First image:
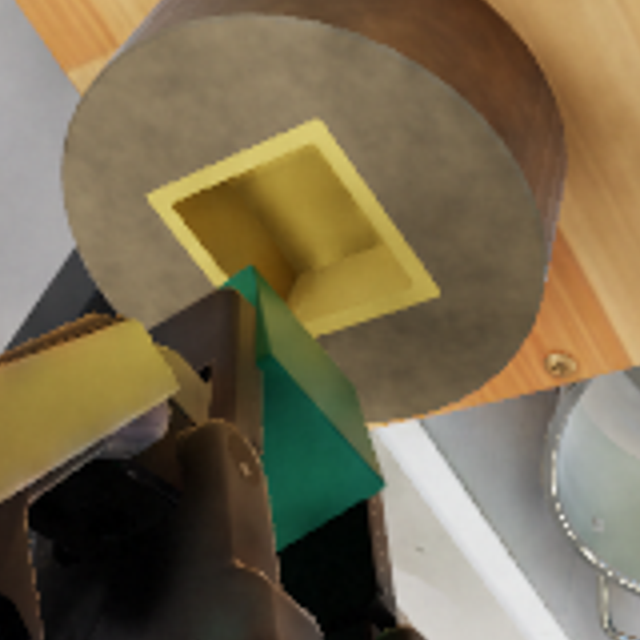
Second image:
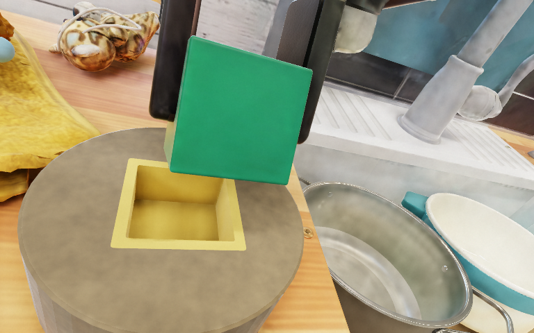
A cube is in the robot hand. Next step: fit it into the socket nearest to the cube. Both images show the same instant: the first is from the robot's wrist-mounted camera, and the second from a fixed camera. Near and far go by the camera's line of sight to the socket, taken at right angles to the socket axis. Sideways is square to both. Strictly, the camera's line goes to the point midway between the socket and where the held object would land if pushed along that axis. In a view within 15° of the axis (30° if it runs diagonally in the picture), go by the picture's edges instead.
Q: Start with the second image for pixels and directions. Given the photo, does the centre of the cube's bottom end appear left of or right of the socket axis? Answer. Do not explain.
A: right

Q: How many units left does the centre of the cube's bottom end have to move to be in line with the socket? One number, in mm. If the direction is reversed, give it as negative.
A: 8

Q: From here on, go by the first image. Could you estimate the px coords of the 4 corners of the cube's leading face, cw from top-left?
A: [105, 363], [251, 261], [356, 386], [215, 479]

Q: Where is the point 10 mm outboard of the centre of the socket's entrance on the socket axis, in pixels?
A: [273, 282]

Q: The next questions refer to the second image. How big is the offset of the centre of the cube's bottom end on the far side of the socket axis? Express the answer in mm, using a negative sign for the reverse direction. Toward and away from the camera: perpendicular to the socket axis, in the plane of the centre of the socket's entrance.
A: -7

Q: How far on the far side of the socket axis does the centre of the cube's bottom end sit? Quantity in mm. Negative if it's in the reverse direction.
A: -7

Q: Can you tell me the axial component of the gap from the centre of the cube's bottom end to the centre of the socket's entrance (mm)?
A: 23

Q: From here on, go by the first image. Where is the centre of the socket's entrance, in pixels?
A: [291, 245]

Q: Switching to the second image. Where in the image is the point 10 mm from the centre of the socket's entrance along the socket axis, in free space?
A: [188, 179]

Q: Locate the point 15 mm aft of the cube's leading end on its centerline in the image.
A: [230, 112]

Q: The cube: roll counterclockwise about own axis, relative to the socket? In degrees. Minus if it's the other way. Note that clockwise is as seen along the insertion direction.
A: 2

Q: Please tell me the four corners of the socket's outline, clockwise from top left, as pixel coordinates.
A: [137, 164], [225, 174], [235, 241], [125, 238]

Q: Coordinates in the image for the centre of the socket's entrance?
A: [183, 200]

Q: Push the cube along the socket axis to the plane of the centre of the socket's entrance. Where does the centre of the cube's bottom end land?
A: [203, 220]

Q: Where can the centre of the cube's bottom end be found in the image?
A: [220, 166]

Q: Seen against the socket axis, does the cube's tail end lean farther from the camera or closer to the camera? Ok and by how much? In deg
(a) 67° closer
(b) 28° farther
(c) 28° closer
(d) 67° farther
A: b

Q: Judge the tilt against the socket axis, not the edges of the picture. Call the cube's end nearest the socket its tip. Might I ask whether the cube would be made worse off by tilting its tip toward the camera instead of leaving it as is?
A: Yes

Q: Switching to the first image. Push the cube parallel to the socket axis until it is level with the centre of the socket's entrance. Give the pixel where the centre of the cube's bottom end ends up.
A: [275, 285]

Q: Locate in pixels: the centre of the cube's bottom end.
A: [232, 375]
